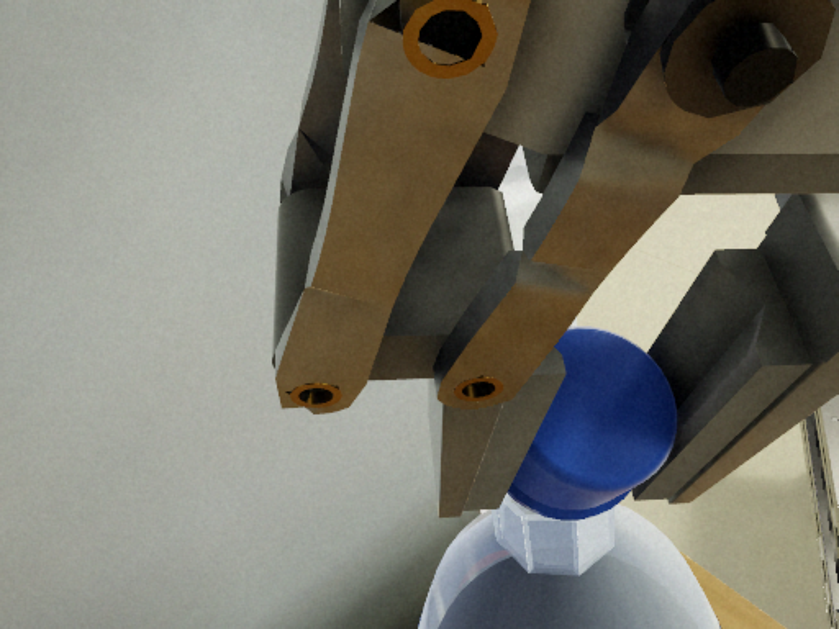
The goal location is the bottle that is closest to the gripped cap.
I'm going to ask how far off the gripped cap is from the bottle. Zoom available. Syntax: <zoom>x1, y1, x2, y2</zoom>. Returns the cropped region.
<zoom>430, 309, 750, 629</zoom>
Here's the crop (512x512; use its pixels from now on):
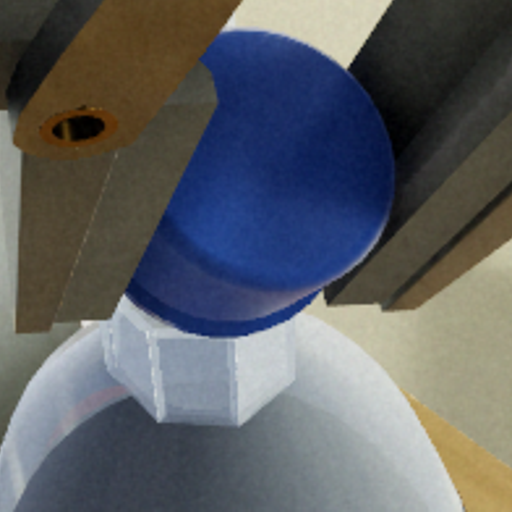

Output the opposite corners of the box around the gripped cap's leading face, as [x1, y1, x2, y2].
[81, 79, 338, 337]

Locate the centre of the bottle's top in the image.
(192, 255)

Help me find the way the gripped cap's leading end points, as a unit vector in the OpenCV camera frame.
[-0.08, 0.42, 0.91]

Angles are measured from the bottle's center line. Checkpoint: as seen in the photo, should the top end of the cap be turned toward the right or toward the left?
left

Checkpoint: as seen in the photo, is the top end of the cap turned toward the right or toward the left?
right

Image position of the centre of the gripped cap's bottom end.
(210, 202)

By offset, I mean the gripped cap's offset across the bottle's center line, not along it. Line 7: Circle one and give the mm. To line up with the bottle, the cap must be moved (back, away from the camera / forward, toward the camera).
Forward, toward the camera, 1.0 mm

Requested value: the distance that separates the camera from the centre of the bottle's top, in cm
15.6 cm

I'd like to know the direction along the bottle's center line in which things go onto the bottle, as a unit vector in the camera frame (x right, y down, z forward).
[0.17, 0.78, 0.60]

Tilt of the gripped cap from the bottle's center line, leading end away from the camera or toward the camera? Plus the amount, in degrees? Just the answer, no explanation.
Away, 27.3 degrees

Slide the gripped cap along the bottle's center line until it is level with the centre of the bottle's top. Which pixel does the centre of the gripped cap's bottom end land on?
(213, 248)

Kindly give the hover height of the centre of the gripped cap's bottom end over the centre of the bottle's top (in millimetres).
9.1 mm

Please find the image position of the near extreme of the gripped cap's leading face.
(202, 336)
